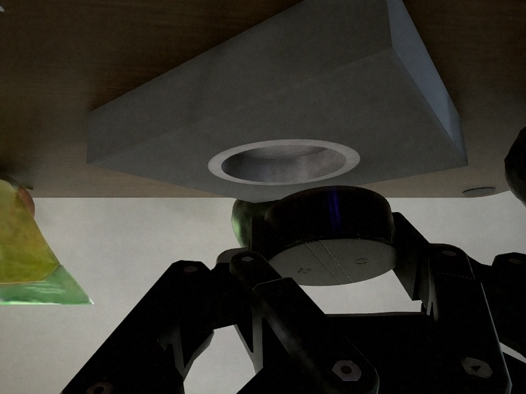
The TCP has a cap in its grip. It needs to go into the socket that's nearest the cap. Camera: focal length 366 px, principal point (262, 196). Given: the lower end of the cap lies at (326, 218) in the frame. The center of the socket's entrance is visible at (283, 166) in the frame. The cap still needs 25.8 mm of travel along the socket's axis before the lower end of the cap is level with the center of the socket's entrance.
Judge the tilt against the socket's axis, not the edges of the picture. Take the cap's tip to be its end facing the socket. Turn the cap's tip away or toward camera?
toward
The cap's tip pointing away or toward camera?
away
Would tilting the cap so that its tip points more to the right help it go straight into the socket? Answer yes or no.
yes
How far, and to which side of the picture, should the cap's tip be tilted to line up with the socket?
1.7° to the right
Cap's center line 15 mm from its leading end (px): (330, 250)
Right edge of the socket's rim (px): (346, 162)
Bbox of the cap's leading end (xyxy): [264, 185, 390, 244]
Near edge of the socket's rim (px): (278, 145)
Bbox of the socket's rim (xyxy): [221, 144, 346, 182]
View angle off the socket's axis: 73.1 degrees
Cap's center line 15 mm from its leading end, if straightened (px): (328, 252)
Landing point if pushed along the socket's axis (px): (322, 163)
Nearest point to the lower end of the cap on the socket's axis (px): (285, 221)
